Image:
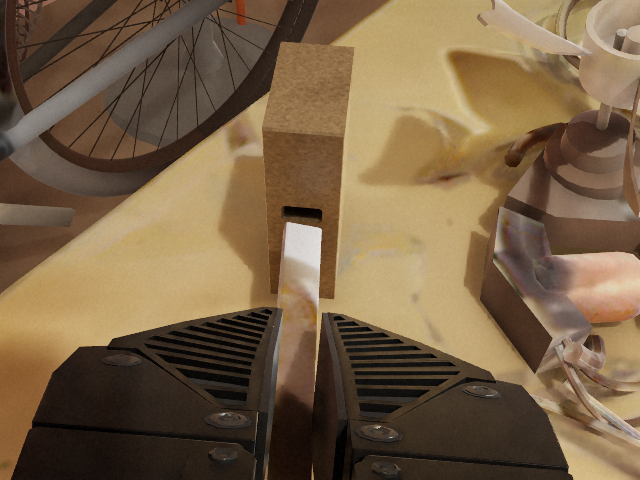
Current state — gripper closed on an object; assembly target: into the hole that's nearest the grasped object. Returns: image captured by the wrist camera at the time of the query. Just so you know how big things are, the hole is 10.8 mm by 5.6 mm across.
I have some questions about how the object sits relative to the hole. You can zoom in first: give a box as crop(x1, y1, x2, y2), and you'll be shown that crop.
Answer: crop(180, 170, 380, 370)
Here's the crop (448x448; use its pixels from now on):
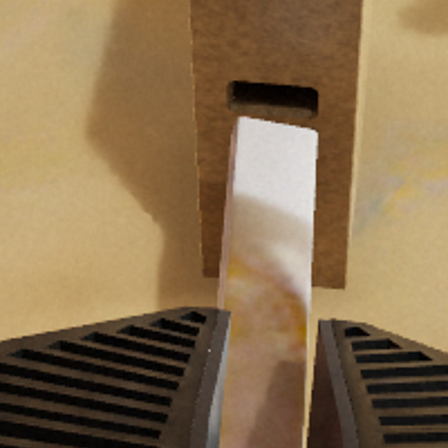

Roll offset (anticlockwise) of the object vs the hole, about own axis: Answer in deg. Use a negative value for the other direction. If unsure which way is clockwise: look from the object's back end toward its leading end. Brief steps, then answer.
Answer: Across its leading end, its midline runs from (233, 127) to (314, 141)
Matched to the hole, that would run from (232, 133) to (315, 136)
So it's rolled about 13° clockwise
So: -13

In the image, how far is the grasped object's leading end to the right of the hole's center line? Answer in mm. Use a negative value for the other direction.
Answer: 0.8

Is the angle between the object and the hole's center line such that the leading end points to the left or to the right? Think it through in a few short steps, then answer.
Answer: Leading end at (274, 134)
30 mm back along its center line: (260, 364)
If it were straight, that would be at (241, 357)
The difference has a component of 20.6 px to the right
At about 9.84 px/mm, that's 20.6 / 9.84 = 2.1 mm
Its back end leans asin(2.1 / 30) = 4° that way, so its leading end points to the left
So: Left

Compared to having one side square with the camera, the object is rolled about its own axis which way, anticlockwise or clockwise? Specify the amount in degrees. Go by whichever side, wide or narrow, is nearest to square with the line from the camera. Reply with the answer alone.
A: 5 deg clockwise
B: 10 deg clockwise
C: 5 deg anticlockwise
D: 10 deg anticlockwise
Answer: B

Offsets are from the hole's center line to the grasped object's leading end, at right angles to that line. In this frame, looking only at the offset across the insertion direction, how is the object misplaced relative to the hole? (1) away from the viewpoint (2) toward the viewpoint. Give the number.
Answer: 2

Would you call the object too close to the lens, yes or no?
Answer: Yes

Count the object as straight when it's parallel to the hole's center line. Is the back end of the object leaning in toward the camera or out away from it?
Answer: away

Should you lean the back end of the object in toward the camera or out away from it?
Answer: toward
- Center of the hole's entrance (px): (272, 100)
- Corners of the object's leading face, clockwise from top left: (237, 115), (319, 130), (310, 153), (229, 139)
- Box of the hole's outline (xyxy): [226, 79, 319, 120]
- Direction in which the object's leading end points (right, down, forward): [0.03, -0.79, 0.62]
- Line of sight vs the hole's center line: 48 deg
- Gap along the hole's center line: 7.2 mm
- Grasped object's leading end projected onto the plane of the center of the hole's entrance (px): (281, 88)
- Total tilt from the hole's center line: 4 deg
